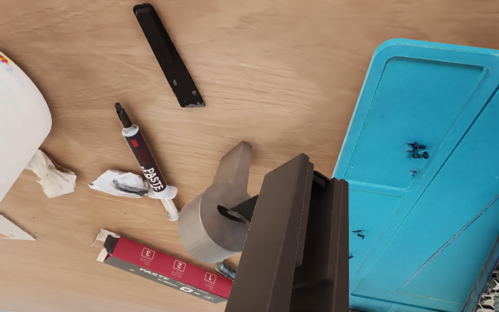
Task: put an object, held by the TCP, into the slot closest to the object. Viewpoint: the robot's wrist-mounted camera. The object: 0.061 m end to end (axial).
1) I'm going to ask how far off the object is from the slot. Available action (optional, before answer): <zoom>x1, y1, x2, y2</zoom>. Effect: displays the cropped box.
<zoom>190, 180, 290, 280</zoom>
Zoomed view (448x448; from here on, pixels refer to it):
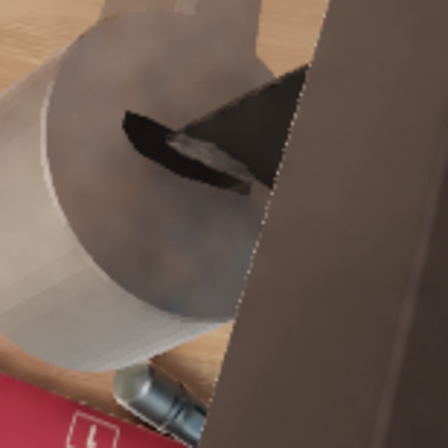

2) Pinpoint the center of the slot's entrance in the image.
(187, 158)

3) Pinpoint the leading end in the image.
(215, 167)

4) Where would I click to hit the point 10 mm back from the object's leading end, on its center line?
(265, 144)

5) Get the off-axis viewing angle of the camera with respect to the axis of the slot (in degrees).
38°

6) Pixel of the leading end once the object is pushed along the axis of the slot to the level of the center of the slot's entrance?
(198, 176)

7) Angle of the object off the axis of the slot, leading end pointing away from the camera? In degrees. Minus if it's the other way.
3

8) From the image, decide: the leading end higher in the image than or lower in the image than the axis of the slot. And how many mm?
Lower, 2.5 mm

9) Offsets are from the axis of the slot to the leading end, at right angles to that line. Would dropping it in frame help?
No
